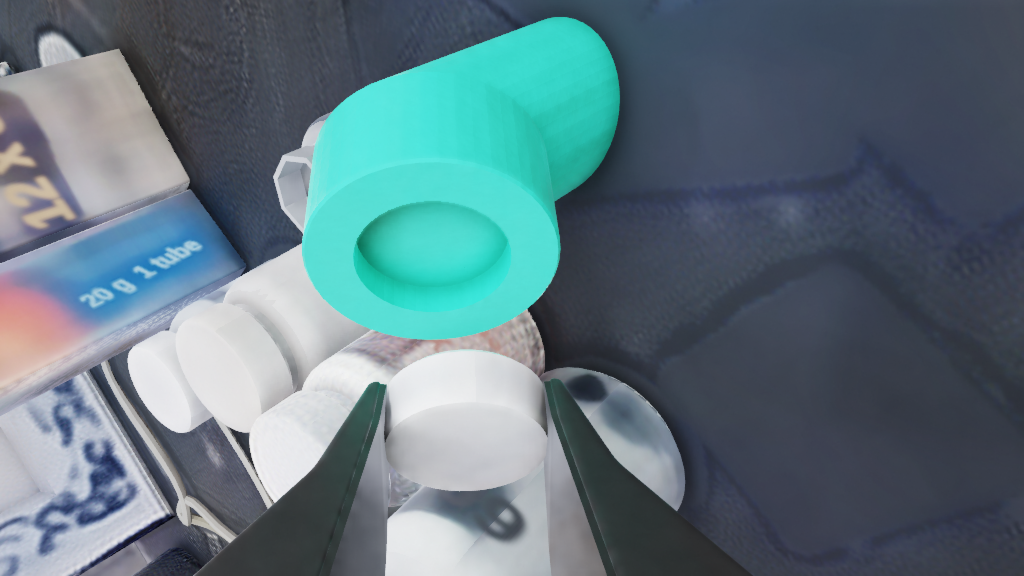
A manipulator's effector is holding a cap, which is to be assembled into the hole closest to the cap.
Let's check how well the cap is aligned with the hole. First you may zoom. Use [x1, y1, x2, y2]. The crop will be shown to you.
[250, 110, 650, 510]
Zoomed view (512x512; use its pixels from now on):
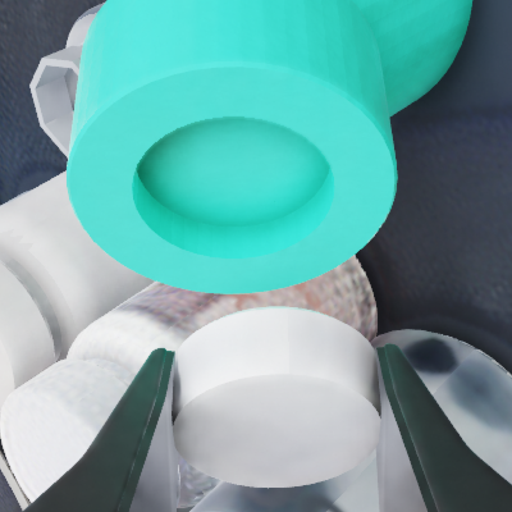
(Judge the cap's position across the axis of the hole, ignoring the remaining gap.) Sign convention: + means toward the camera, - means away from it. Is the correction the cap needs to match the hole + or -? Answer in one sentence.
The correction is +.
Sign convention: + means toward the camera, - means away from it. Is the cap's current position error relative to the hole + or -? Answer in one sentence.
The error is -.
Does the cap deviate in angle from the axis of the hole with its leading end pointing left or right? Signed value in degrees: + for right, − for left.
1
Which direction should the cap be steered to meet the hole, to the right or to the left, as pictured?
It should be steered to the left.
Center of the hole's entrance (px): x=234, y=192
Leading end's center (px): x=275, y=363
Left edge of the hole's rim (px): x=131, y=195
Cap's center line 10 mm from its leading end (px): x=276, y=429
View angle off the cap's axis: 55°
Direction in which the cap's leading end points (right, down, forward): [-0.05, -0.74, 0.67]
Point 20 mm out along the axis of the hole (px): x=235, y=298
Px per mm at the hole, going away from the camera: 4.7
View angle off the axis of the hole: 46°
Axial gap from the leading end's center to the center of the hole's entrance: 29.9 mm
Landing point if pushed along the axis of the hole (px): x=268, y=198
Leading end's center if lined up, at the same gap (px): x=236, y=358
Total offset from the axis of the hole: 5.2 mm
